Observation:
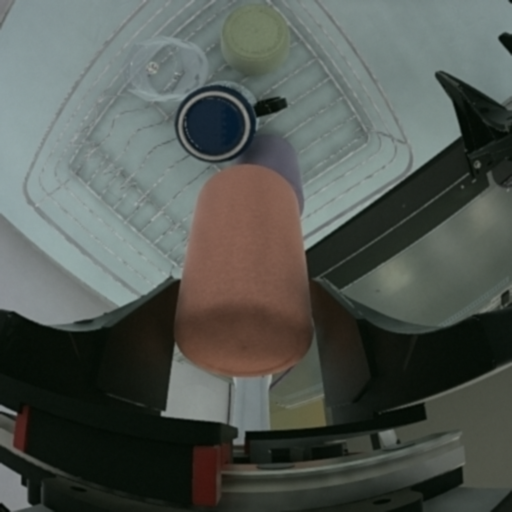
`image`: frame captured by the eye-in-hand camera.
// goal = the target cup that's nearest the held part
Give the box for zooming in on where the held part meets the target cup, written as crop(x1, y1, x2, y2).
crop(110, 170, 370, 430)
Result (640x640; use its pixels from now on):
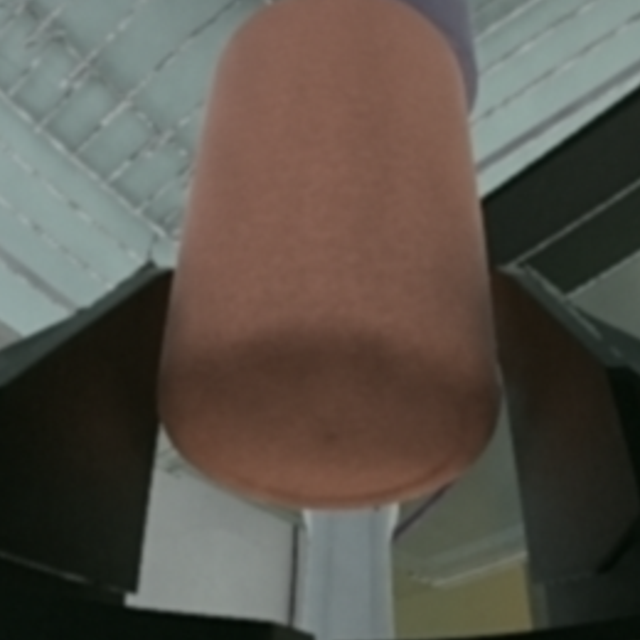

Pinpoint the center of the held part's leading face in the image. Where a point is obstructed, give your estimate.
[337, 107]

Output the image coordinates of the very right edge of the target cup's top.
[477, 92]

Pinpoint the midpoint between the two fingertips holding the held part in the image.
[330, 253]

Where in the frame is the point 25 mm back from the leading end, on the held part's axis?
[336, 145]

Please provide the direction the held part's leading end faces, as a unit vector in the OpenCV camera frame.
[-0.01, -0.60, 0.80]

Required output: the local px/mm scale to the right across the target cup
2.7

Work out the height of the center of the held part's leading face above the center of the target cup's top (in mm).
21

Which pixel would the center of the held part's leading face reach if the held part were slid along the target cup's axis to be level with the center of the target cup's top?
[339, 80]

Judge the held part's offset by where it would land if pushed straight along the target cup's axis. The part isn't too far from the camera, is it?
No, it isn't.

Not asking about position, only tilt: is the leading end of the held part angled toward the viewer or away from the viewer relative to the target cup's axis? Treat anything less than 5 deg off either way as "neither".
neither
